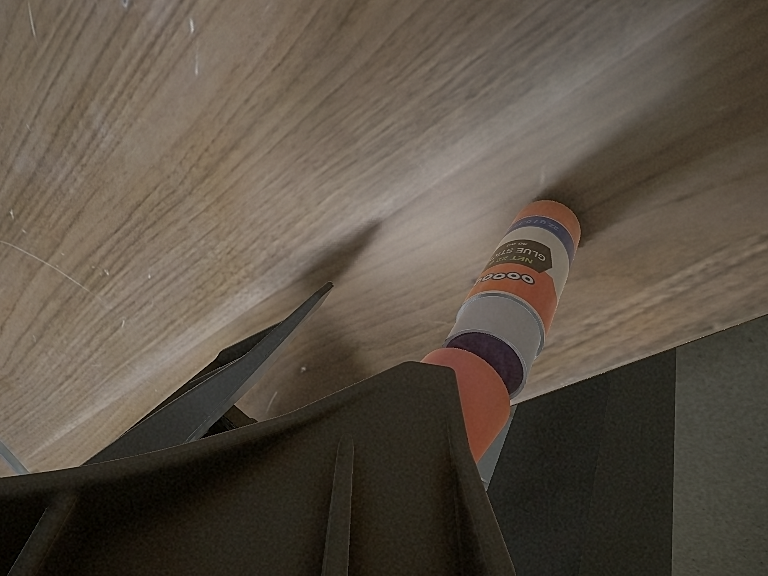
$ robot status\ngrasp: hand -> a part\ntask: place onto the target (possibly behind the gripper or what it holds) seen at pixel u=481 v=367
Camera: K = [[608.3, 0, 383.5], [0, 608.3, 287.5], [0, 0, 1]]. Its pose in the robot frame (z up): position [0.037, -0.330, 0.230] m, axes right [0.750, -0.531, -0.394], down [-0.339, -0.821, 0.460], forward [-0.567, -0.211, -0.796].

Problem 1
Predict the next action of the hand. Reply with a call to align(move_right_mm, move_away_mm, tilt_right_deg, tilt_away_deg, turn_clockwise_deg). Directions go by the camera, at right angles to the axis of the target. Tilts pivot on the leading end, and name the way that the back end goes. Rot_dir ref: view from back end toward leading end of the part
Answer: align(1.8, -3.1, 10, -1, 0)

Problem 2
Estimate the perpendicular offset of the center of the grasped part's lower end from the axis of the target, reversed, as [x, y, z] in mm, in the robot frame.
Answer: [3.6, 0.6, 0.0]

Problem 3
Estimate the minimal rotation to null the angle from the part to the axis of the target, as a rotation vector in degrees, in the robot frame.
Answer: [7, 7, 0]
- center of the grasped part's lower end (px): (462, 392)
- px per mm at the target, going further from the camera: 2.9
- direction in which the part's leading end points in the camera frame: [0.54, -0.39, 0.74]
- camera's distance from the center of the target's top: 16.9 cm
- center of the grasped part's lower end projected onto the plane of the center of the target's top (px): (471, 372)
